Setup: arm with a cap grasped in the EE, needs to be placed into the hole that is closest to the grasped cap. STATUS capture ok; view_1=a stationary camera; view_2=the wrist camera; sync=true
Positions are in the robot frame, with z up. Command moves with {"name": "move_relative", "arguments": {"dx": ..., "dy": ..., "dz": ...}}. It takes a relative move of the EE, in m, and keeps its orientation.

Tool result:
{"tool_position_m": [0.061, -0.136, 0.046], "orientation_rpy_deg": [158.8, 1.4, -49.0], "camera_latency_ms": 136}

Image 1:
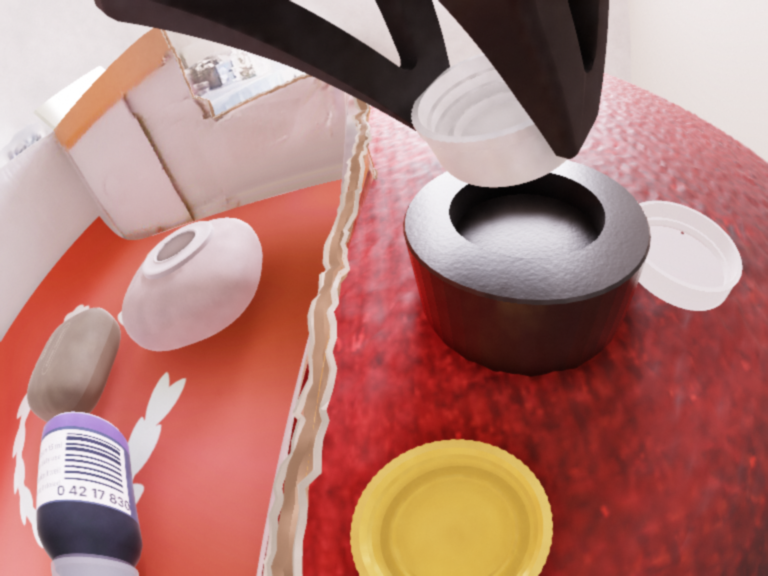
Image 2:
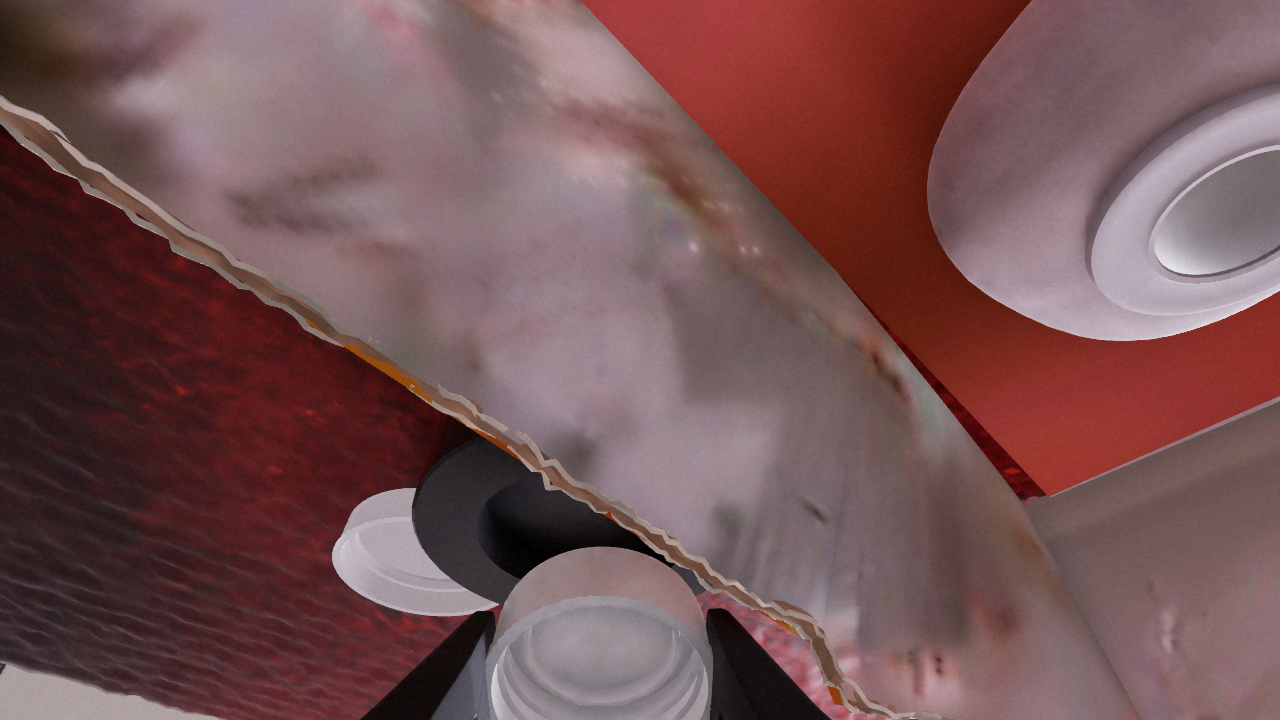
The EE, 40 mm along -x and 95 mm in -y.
{"name": "move_relative", "arguments": {"dx": -0.040, "dy": -0.095, "dz": 0.000}}
